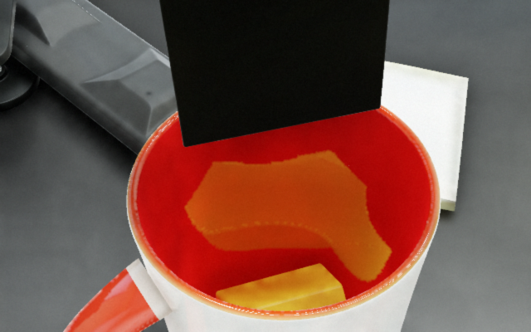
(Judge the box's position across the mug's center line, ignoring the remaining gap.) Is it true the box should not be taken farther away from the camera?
Yes
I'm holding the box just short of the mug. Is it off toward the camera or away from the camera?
It's off away from the camera.
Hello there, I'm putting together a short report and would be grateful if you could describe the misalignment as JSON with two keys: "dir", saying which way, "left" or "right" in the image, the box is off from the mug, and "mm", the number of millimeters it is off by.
{"dir": "left", "mm": 3}
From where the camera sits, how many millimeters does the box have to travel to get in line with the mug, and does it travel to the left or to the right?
3 mm, to the right
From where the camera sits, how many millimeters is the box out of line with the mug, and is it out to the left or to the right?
3 mm, to the left
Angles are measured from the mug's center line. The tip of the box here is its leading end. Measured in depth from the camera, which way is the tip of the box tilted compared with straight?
Away from the camera
